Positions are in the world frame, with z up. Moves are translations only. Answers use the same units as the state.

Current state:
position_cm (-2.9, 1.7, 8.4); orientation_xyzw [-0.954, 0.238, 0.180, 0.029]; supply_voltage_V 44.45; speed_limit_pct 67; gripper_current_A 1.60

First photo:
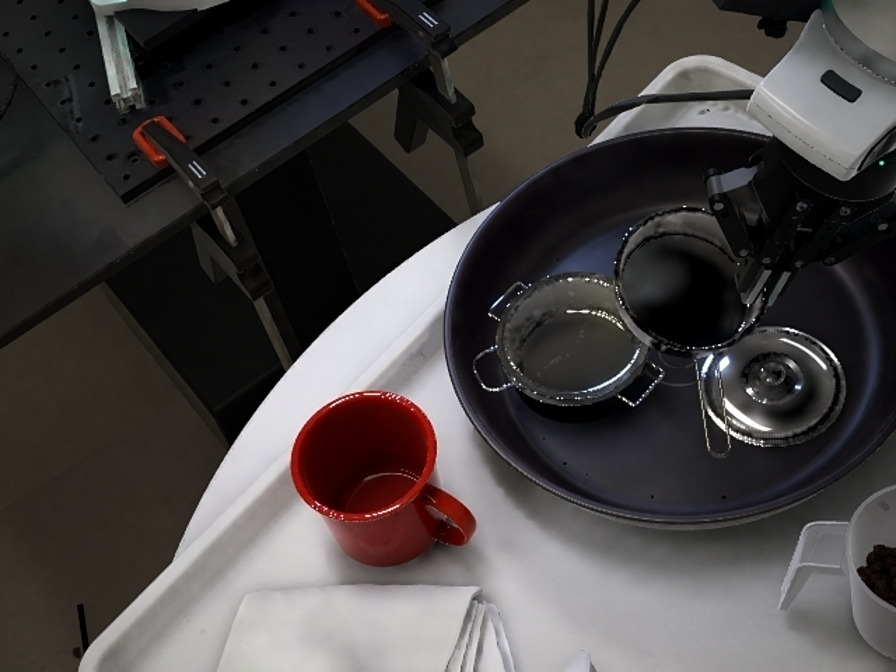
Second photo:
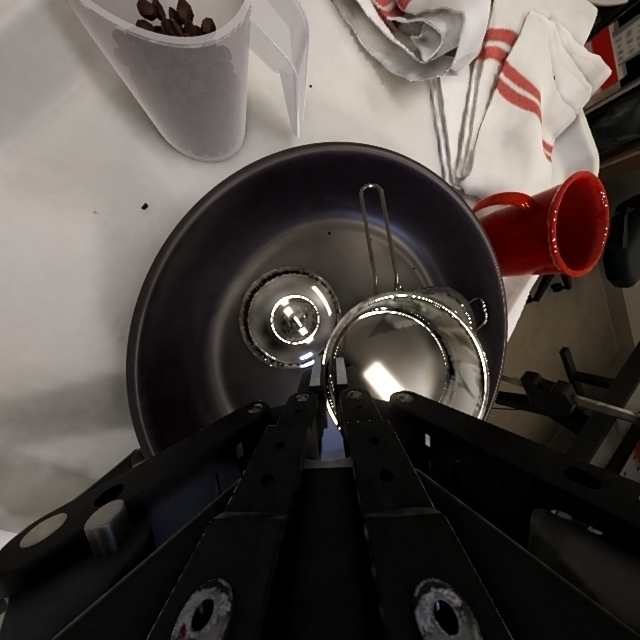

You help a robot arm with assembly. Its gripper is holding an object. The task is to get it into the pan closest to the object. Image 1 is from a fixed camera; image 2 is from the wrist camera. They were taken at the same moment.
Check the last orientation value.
[-0.954, 0.238, 0.180, 0.029]

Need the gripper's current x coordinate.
-2.9 cm
